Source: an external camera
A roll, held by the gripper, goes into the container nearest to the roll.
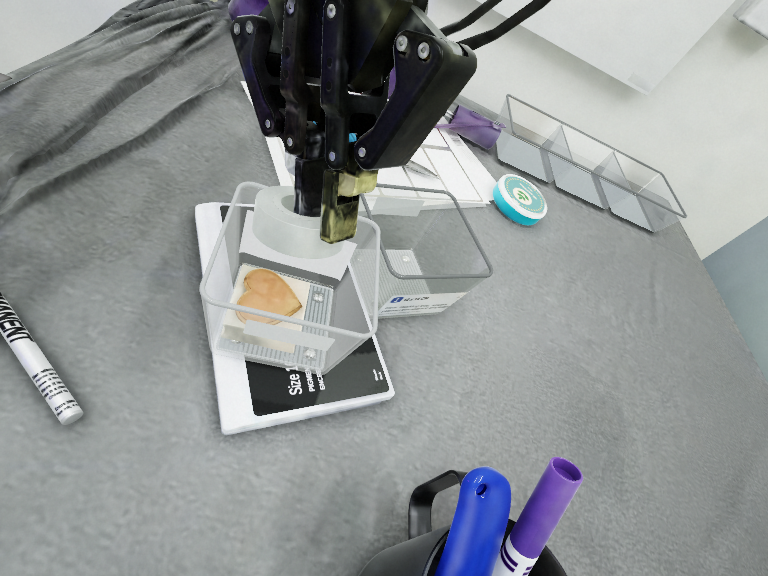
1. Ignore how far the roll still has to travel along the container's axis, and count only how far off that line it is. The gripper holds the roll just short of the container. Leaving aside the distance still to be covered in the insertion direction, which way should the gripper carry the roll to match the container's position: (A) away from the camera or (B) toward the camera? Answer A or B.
B

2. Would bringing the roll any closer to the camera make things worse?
No

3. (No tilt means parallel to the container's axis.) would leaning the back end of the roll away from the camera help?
no

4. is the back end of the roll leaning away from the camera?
yes

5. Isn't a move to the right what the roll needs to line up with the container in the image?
Yes

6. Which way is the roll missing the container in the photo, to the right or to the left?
It's missing it to the left.

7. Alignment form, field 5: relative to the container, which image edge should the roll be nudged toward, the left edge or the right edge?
Right edge

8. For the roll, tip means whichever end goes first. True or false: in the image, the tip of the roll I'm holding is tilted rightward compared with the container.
True
